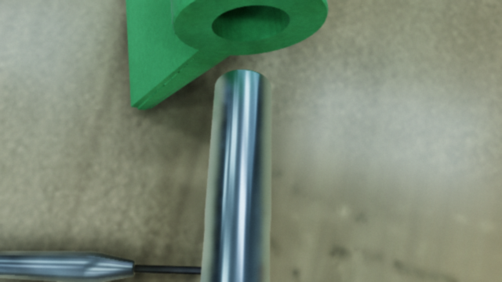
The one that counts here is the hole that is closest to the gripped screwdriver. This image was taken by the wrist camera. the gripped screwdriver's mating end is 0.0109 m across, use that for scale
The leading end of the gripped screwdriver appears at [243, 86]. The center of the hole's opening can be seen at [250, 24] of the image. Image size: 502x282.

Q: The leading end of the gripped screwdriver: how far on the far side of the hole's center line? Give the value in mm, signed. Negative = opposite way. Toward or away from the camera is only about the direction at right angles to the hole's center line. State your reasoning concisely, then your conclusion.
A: Leading end at [243, 86], hole at [250, 24]
Gap along the axis ≈ 10.4 mm
Pushed straight in, it lands at [238, 36]
Its miss has a component of 10.3 px away from the camera
Scale that way ≈ 2.31 px/mm
Offset = 10.3 / 2.31 = 4.5 mm
Answer: 4.5
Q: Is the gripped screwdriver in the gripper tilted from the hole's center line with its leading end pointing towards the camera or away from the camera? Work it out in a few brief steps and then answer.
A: If it were straight, the gripped screwdriver would be seen about 70° from end-on
It's seen about 51° from end-on
Its back end leans 70 - 51 = 19° towards the camera, so its leading end points away from the camera
Answer: away
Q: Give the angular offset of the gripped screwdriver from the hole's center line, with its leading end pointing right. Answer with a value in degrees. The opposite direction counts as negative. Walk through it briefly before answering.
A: Leading end at [243, 86]
30 mm back along its center line: [238, 234]
If it were straight, that would be at [259, 247]
The difference has a component of 18.2 px left
At about 5.98 px/mm, that's 18.2 / 5.98 = 3.0 mm
Its back end leans asin(3.0 / 30) = 6° that way, so its leading end points right
Answer: 6
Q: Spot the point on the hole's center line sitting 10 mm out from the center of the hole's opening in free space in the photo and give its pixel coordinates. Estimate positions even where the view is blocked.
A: [256, 74]
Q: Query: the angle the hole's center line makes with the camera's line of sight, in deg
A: 64 deg
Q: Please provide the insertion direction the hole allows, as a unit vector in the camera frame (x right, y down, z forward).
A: [-0.10, -0.97, 0.24]
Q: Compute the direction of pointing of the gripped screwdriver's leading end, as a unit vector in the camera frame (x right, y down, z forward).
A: [0.02, -0.84, 0.54]
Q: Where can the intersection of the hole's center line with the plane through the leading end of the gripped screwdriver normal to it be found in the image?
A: [256, 76]
